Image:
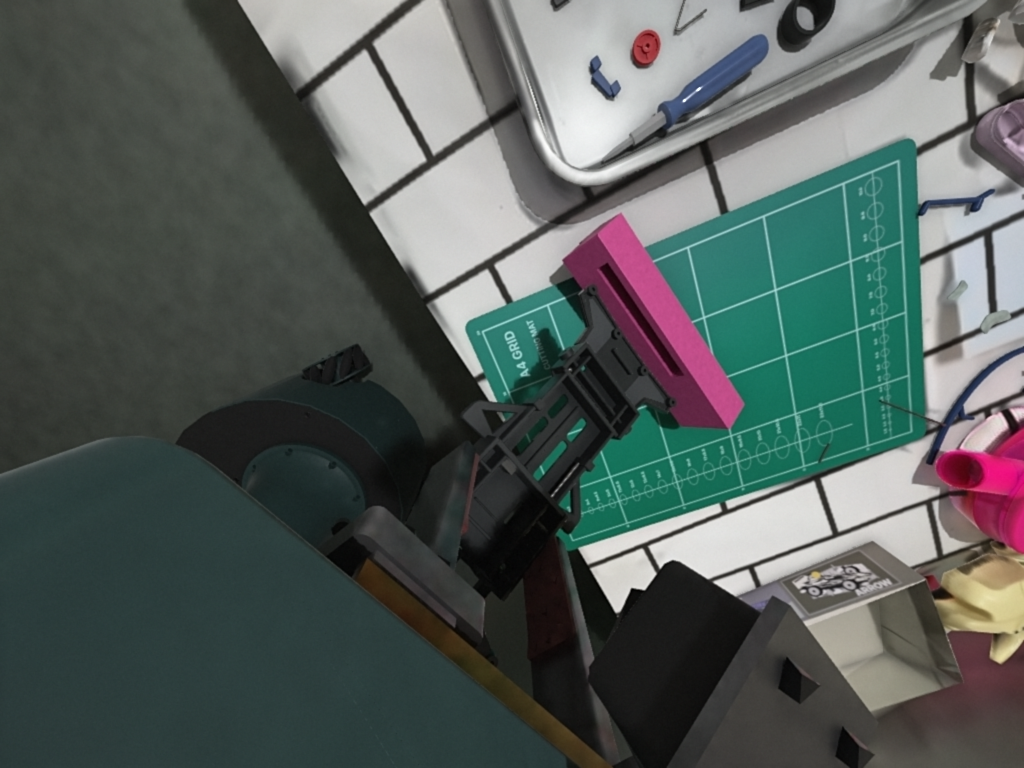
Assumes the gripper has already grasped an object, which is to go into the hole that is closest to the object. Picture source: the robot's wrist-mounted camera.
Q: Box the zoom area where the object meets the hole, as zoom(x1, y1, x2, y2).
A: zoom(370, 60, 930, 620)
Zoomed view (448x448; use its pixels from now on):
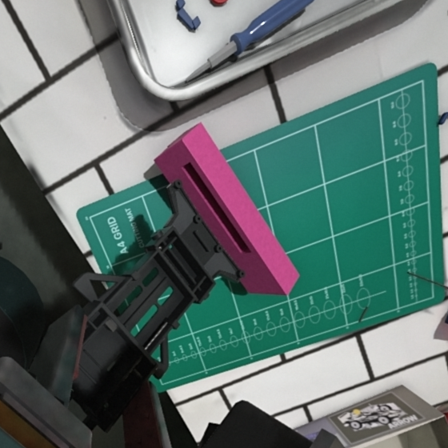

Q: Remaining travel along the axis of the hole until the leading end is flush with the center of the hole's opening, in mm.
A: 27.5 mm

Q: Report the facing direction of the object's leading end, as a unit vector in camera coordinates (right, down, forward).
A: [0.67, -0.66, 0.35]

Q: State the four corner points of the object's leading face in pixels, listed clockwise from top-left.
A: [173, 181], [179, 177], [246, 273], [239, 273]

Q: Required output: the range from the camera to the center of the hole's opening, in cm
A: 21.1 cm

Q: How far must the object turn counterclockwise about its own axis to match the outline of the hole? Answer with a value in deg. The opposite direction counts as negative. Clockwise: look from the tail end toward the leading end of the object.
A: -1

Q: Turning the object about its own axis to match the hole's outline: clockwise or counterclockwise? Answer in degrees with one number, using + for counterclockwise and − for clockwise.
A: -1

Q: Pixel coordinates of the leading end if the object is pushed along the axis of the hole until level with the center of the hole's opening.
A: [232, 203]

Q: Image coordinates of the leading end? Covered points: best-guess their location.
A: [211, 229]

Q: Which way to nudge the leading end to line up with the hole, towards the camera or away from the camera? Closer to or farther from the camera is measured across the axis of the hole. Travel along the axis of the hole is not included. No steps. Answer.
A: Away

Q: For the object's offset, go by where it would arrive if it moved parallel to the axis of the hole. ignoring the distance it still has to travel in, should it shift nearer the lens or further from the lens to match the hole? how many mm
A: further from the lens, 14.1 mm

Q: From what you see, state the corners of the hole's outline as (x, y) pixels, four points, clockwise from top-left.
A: [181, 167], [190, 161], [251, 252], [241, 253]
